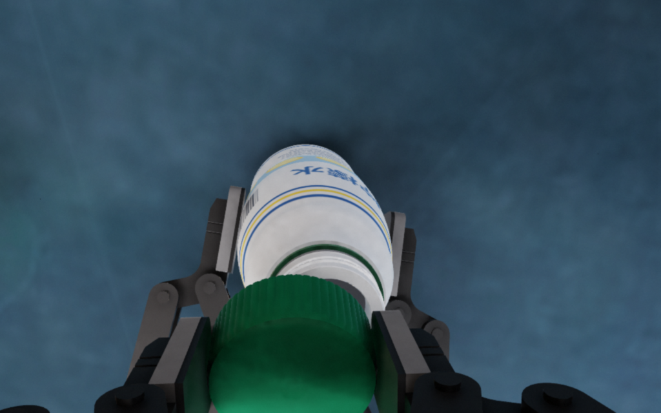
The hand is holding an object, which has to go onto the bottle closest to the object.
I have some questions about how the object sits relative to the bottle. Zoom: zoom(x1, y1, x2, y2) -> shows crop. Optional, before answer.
zoom(130, 103, 440, 413)
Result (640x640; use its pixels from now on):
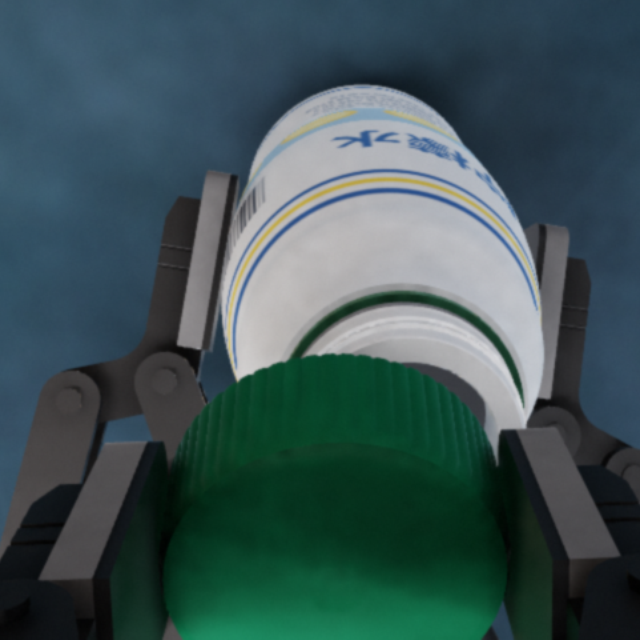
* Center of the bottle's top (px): (407, 450)
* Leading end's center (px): (335, 490)
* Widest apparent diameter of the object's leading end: 328 px
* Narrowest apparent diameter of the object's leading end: 259 px
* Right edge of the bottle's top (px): (528, 436)
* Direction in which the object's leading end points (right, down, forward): [-0.07, -0.45, 0.89]
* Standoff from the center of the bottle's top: 16 mm
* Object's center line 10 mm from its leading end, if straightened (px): (336, 525)
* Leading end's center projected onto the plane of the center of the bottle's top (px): (333, 442)
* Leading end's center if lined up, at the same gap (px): (416, 498)
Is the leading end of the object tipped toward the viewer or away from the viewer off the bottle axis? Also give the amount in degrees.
Toward, 15 degrees
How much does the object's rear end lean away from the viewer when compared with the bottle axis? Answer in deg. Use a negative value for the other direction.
15
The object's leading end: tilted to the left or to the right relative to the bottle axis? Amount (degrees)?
Right, 1 degree
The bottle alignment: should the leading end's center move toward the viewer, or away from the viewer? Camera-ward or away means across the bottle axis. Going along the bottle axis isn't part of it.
Away
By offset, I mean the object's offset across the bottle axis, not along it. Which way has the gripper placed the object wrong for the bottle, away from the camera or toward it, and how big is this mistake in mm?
Toward the camera, 2 mm.
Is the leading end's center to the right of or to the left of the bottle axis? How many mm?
Left, 10 mm
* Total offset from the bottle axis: 11 mm
